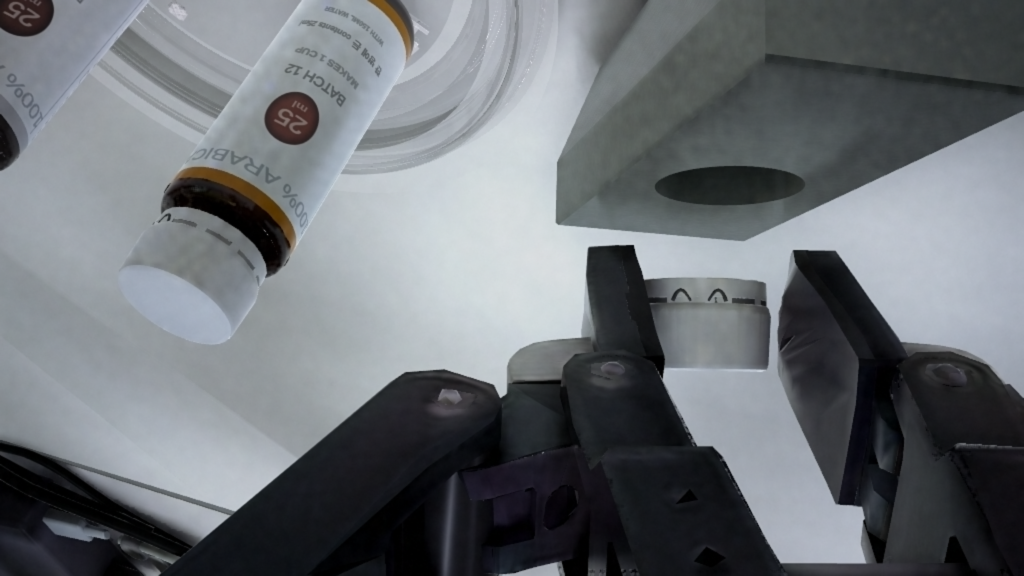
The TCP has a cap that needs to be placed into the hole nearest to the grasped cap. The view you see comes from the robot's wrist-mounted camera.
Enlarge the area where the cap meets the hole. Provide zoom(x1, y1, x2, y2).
zoom(490, 140, 840, 490)
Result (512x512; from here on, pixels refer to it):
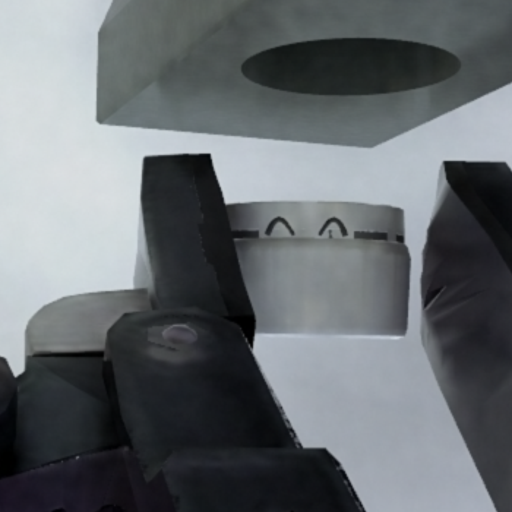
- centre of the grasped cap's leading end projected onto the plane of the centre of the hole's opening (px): [304, 67]
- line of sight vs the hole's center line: 74.6°
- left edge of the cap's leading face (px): [206, 208]
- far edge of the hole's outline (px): [348, 95]
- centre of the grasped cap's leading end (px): [304, 208]
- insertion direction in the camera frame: [0.03, -0.98, 0.18]
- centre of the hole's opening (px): [349, 68]
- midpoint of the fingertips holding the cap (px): [305, 243]
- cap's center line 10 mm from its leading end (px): [303, 303]
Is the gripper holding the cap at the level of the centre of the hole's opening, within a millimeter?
no
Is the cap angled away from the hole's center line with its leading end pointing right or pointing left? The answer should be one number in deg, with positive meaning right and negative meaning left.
0.3
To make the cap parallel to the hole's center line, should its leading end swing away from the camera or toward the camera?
away
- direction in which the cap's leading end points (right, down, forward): [0.02, -1.00, 0.07]
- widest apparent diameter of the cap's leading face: 197 px
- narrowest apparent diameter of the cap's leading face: 16 px
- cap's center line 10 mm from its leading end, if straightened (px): [304, 302]
